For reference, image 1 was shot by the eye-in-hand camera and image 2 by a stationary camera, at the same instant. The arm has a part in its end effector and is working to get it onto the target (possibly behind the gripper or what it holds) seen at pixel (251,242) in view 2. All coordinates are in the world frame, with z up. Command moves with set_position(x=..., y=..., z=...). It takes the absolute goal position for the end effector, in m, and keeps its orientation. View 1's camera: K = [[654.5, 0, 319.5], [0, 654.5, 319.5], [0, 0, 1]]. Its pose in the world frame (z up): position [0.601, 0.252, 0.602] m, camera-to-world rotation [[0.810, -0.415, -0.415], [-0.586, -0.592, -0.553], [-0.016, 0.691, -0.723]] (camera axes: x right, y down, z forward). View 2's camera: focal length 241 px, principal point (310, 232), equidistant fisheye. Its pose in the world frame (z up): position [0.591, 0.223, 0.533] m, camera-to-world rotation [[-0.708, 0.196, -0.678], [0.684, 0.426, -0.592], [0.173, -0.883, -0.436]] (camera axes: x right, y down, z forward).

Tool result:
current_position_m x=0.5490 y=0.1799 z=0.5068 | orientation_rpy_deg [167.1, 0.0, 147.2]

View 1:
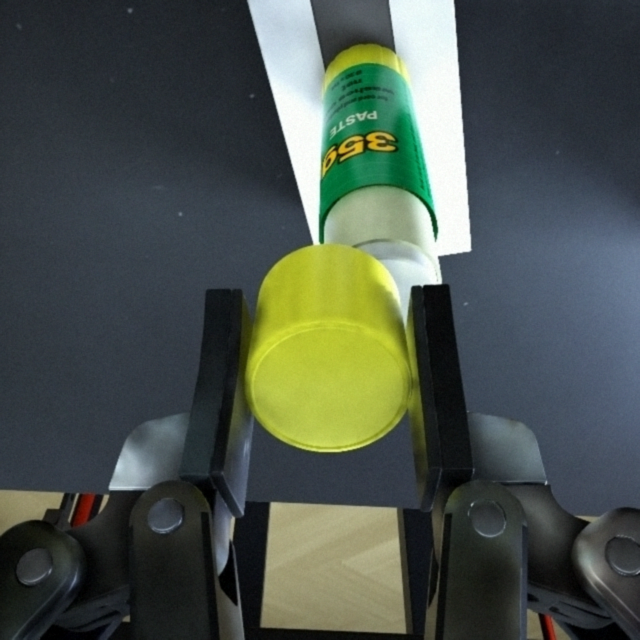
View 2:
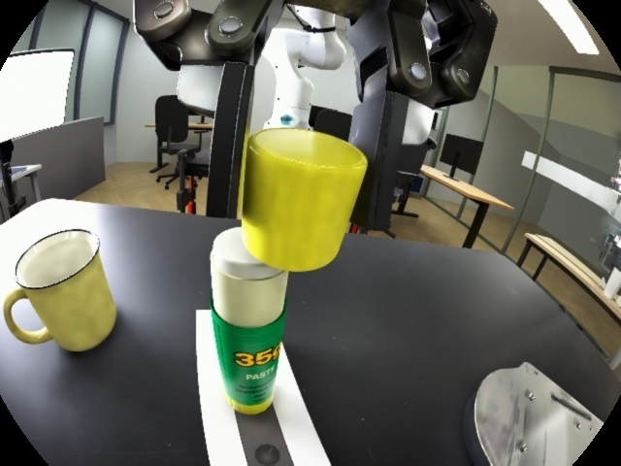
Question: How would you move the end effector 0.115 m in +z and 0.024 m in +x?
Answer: set_position(x=0.5730, y=0.1799, z=0.6218)
